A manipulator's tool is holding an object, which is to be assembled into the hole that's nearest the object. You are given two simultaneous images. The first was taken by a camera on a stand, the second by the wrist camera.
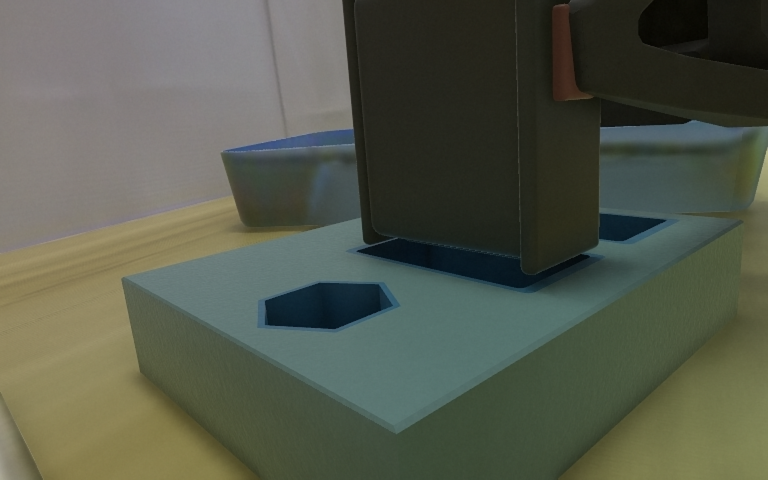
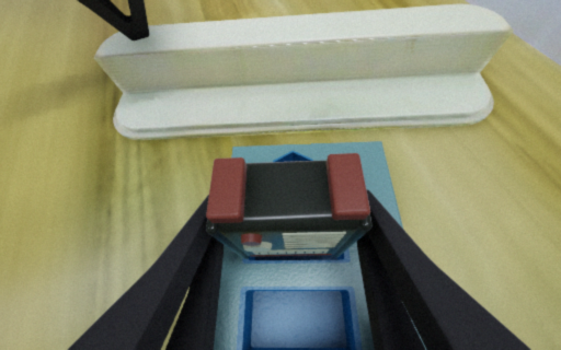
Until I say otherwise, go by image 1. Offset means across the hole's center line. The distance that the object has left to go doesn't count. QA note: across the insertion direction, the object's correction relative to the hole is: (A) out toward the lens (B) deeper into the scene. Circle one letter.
B
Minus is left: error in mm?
1.9 mm
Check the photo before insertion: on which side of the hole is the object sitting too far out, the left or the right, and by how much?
The right, 1.9 mm
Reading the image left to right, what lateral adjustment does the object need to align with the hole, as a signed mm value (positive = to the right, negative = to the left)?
-1.9 mm
